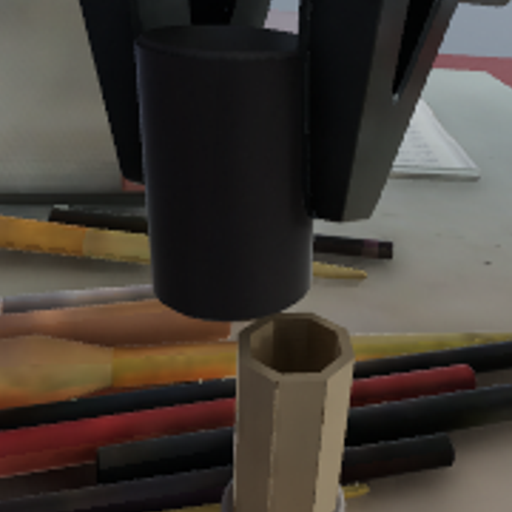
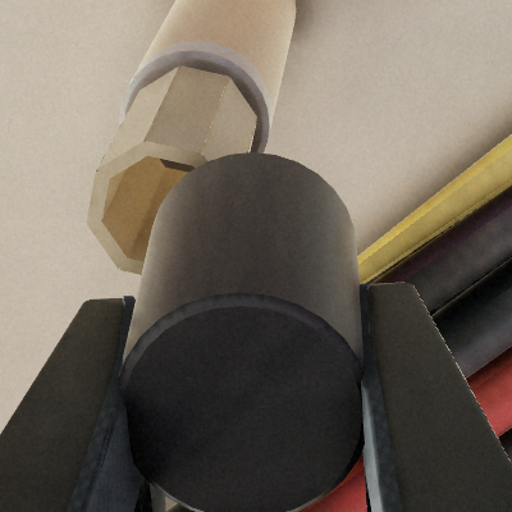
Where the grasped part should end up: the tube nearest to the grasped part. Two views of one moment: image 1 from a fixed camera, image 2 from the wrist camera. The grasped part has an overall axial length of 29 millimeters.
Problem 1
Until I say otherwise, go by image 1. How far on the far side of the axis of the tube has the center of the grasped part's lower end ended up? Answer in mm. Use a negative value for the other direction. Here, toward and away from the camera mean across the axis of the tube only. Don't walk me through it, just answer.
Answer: 5
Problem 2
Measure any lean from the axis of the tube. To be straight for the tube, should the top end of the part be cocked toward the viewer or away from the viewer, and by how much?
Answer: Toward the viewer, 3°
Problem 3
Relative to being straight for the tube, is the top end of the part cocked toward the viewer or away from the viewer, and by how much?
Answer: Away from the viewer, 3°
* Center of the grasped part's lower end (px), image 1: (233, 284)
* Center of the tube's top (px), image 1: (296, 344)
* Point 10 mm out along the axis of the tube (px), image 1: (302, 271)
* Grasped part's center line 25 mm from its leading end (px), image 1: (230, 76)
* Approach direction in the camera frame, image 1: [-0.12, 0.89, 0.44]
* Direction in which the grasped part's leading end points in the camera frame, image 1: [-0.07, 0.91, 0.40]
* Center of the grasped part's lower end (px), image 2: (253, 245)
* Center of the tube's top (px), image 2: (159, 212)
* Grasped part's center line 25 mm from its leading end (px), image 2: (244, 386)
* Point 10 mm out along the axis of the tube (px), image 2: (142, 255)
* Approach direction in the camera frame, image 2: [0.10, -0.25, 0.96]
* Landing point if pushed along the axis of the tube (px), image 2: (257, 225)
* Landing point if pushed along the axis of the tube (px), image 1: (232, 317)
